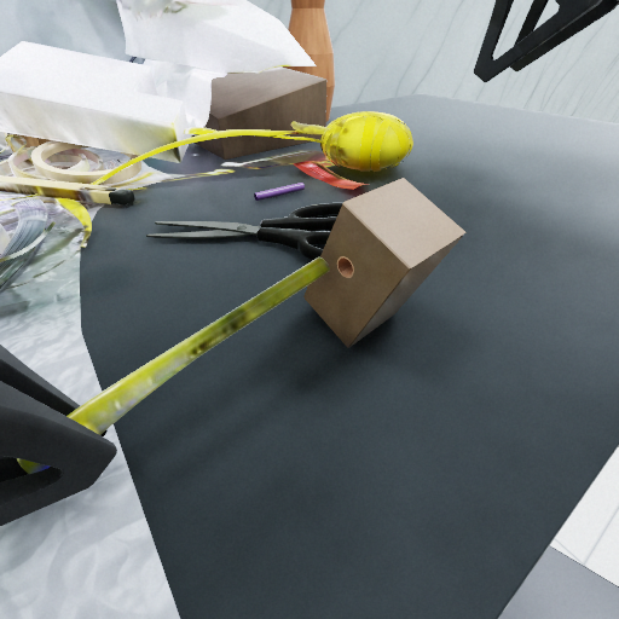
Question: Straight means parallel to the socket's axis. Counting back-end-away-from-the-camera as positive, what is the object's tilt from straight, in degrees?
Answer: 5.4 degrees

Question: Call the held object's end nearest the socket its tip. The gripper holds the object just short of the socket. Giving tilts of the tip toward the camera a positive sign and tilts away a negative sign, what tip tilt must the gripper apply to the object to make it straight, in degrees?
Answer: -5.4°

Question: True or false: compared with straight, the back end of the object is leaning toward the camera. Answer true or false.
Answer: false

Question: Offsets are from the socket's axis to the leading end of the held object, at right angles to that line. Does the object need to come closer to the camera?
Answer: Yes.

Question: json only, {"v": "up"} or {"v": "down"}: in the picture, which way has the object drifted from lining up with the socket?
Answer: {"v": "up"}

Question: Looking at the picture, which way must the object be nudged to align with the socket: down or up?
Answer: Down

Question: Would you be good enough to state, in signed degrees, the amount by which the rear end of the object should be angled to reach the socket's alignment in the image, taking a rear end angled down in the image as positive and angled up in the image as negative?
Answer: -5.0°

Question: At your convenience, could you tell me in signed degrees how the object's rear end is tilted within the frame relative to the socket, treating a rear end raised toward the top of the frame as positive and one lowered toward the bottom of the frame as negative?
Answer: -5.0°
